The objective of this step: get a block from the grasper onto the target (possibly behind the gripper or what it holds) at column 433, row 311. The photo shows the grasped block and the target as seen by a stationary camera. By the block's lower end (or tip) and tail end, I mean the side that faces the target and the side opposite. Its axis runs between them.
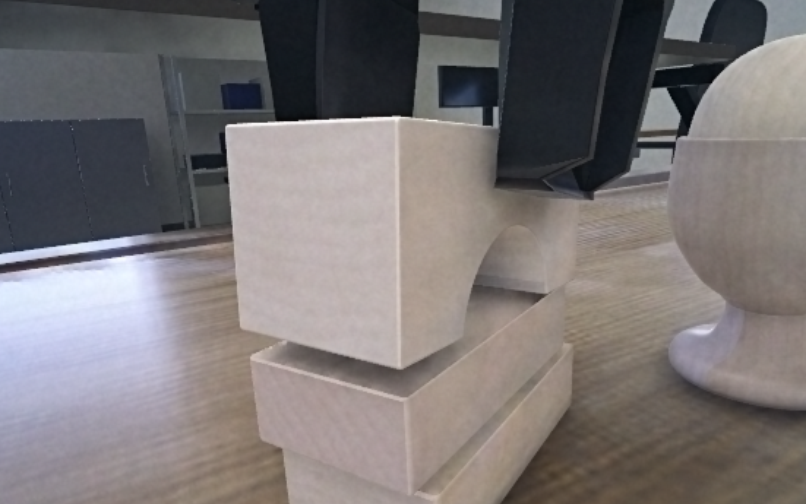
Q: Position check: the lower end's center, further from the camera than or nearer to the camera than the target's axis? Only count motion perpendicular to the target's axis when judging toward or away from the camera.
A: nearer
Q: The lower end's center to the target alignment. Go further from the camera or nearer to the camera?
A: further
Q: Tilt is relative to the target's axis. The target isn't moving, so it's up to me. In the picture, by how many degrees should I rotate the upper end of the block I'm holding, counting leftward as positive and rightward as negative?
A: 2.1°
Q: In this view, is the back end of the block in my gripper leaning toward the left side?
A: No
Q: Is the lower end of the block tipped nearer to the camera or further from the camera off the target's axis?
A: nearer
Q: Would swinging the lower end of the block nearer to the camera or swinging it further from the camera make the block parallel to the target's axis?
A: further
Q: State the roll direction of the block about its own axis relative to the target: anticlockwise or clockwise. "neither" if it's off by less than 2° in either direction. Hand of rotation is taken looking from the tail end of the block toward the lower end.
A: neither
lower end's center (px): (436, 301)
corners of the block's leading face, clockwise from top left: (238, 330), (454, 265), (575, 280), (401, 372)
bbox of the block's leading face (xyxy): [238, 265, 575, 372]
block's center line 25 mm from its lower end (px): (437, 156)
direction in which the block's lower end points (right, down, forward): [0.00, 0.98, 0.22]
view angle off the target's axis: 71.3°
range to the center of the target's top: 10.1 cm
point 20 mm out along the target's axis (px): (429, 201)
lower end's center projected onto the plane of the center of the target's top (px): (437, 314)
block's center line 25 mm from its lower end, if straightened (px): (432, 156)
